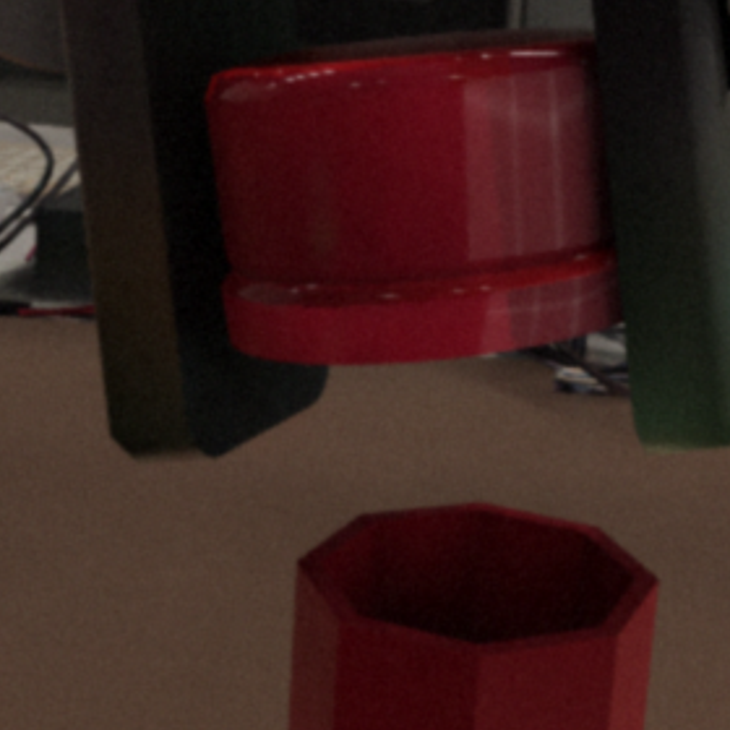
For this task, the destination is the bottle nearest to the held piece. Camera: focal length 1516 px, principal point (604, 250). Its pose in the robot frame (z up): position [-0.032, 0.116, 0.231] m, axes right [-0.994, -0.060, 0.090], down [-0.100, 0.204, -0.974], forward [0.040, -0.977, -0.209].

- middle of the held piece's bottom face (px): (452, 308)
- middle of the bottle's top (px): (479, 570)
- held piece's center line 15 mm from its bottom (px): (427, 84)
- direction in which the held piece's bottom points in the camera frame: [0.09, 0.98, 0.17]
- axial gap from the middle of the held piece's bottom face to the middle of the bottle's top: 17.0 mm
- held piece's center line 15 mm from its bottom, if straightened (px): (468, 85)
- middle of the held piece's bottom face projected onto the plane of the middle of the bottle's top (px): (435, 545)
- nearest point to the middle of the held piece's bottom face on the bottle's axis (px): (498, 326)

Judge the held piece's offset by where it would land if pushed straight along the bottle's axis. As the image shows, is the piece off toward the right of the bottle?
No

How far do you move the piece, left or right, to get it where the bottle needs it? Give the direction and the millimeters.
3.1 mm right

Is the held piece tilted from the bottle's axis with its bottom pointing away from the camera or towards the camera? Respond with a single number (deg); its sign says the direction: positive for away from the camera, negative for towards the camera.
-3.1

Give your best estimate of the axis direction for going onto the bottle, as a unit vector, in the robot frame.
[0.00, 0.00, -1.00]

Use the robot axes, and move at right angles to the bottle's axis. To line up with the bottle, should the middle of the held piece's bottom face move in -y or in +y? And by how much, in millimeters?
+y, 3.2 mm

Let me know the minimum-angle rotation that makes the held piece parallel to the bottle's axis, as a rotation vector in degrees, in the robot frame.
[-2, -10, 0]

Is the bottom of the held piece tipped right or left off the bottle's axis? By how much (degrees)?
right, 10.1°

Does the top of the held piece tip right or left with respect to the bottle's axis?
left

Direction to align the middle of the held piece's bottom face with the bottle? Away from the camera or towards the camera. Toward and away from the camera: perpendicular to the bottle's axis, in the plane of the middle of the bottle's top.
towards

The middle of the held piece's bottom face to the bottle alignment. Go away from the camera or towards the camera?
towards

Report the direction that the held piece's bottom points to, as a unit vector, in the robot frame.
[-0.18, 0.03, -0.98]
